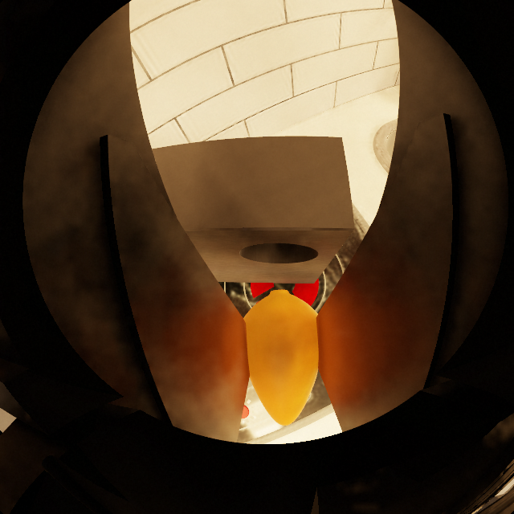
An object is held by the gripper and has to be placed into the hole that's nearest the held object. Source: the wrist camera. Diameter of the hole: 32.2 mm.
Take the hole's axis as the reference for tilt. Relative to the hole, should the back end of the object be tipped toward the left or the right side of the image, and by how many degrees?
Toward the left side, 5 degrees
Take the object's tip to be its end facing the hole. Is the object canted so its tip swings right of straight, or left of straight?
Left
